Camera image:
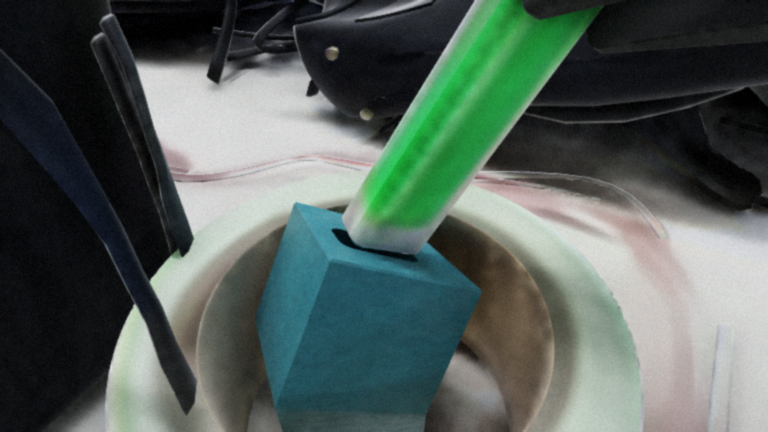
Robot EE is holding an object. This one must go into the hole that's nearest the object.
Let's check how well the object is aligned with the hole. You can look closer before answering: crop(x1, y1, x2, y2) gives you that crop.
crop(290, 0, 620, 330)
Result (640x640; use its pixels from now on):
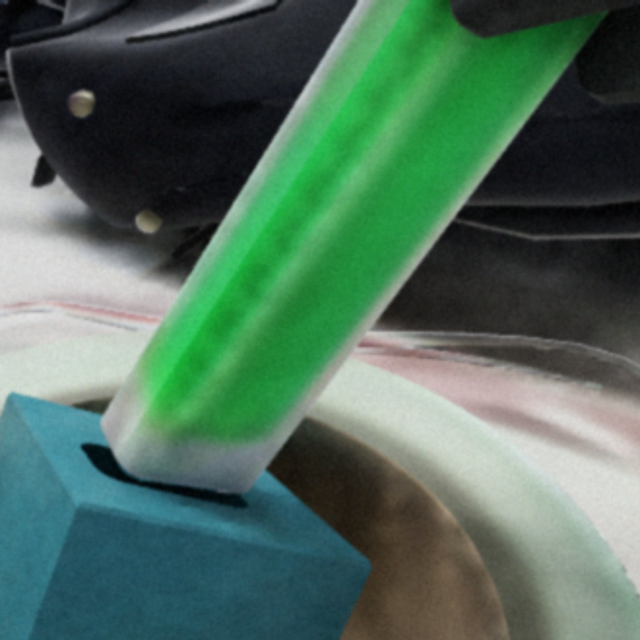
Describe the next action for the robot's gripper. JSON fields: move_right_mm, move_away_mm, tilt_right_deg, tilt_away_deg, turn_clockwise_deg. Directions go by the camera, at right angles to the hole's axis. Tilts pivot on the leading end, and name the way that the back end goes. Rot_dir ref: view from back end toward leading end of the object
{"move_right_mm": -0.2, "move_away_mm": -0.6, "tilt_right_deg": -11, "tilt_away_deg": 15, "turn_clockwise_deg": 11}
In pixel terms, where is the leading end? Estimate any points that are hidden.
(173, 461)
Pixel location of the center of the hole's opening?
(165, 475)
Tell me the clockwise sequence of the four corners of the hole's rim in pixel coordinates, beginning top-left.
(74, 438), (218, 473), (257, 512), (102, 477)
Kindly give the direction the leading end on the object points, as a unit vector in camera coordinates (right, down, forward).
[-0.50, 0.74, 0.45]
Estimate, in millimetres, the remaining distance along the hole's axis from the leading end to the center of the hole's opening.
2 mm
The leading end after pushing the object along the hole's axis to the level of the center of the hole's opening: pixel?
(167, 474)
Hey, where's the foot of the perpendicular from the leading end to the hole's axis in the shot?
(171, 461)
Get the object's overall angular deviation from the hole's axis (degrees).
18°
